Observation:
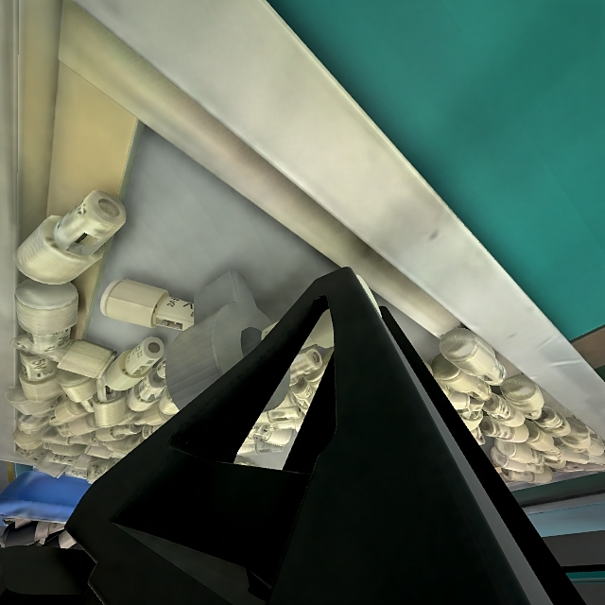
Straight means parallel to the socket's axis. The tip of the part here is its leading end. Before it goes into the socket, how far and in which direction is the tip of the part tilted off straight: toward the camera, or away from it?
3.3° away from the camera

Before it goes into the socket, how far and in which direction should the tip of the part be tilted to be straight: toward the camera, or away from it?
3.3° toward the camera

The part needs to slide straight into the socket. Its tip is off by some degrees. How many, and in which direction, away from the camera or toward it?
3.3 degrees, away from the camera.
